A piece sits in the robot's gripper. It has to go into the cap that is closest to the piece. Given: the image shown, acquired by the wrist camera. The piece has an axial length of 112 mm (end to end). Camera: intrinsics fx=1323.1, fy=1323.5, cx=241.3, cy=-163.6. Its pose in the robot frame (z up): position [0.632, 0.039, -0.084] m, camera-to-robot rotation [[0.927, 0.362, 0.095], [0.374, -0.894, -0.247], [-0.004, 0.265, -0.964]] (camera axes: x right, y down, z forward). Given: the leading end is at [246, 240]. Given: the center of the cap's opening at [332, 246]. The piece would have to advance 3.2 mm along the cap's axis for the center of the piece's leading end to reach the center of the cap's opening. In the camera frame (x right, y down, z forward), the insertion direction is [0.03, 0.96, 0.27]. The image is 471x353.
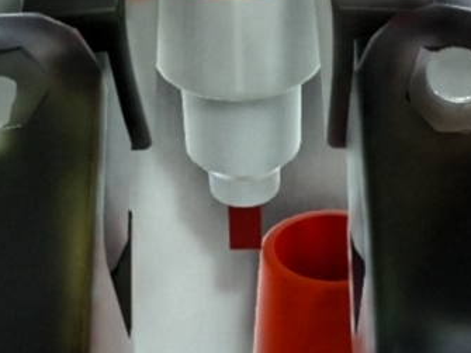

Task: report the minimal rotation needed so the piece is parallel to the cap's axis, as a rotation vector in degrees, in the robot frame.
[-4, -2, 0]

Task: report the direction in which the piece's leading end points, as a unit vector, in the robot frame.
[0.40, -0.91, -0.08]

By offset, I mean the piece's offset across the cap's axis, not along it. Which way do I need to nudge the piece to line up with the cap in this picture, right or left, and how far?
Right, 9 mm

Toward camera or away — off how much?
4 mm toward the camera.

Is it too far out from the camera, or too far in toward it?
Too far in toward the camera, 4 mm.

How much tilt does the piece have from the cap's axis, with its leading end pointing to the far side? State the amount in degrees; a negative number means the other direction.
4

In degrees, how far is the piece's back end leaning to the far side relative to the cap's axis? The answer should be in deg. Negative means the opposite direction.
-4

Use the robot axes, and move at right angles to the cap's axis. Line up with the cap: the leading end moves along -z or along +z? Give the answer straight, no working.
-z

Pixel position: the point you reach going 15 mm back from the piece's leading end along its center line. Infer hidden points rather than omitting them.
[241, 109]

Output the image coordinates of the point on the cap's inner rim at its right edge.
[390, 246]

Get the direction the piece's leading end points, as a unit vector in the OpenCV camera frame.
[0.03, 0.94, 0.34]

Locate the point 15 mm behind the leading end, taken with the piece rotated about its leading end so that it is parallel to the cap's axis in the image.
[241, 103]

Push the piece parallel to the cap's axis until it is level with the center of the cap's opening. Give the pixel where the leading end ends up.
[247, 268]
